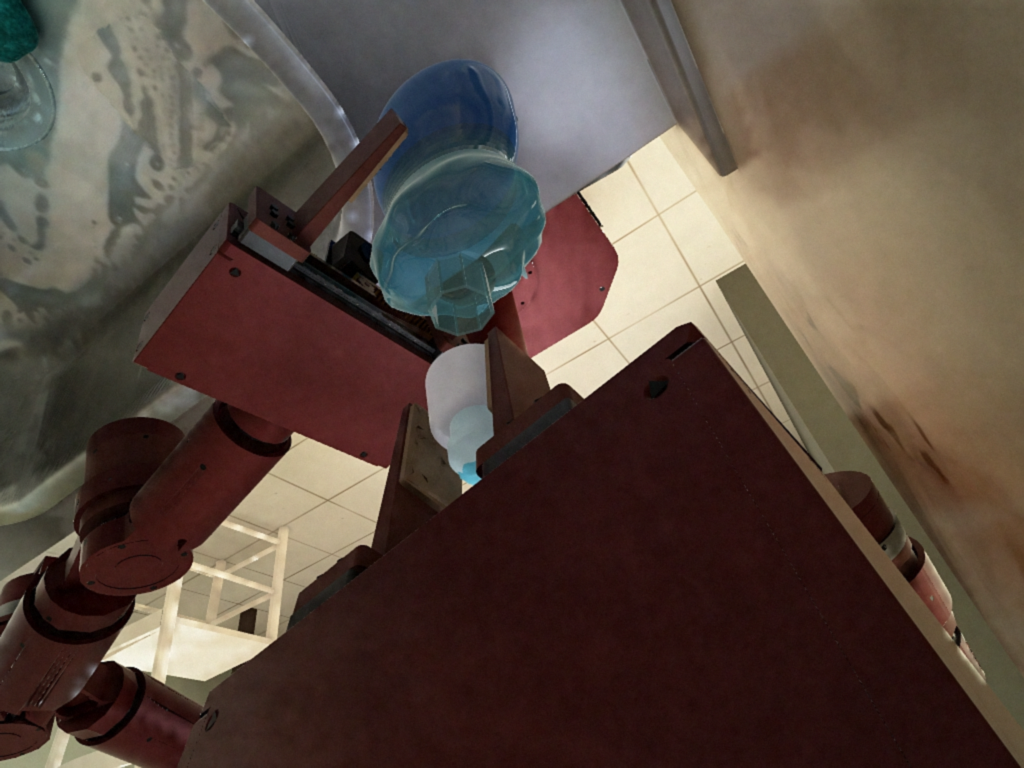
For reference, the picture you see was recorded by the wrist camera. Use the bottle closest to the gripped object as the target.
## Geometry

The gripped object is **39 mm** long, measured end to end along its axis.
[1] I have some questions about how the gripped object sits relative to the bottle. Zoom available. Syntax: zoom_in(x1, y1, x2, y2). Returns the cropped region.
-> zoom_in(320, 190, 630, 500)
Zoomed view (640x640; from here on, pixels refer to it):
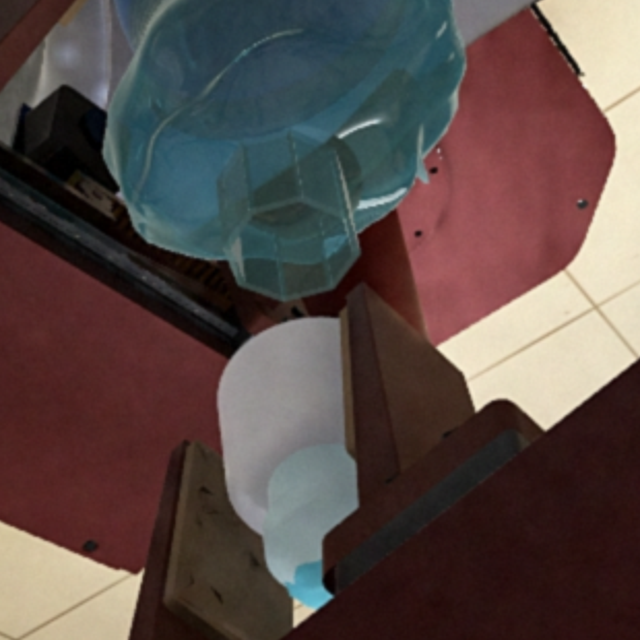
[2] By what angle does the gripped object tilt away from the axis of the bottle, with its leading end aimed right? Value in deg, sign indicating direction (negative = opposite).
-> -1
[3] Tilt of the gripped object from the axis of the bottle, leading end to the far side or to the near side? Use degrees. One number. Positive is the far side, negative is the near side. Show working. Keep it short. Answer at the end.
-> If it were straight, the gripped object would be seen about 48° from end-on
It's seen about 39° from end-on
Its rear end leans 48 - 39 = 9° to the near side, so its leading end points to the far side
So: 9
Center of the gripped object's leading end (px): [312, 394]
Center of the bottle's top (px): [292, 250]
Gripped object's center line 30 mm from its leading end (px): [336, 521]
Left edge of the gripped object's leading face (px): [218, 410]
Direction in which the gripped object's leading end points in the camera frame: [-0.17, -0.62, 0.77]
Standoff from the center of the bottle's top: 36.8 mm
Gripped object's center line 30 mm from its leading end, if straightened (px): [334, 542]
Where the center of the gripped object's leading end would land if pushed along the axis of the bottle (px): [290, 249]
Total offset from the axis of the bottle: 0.6 mm
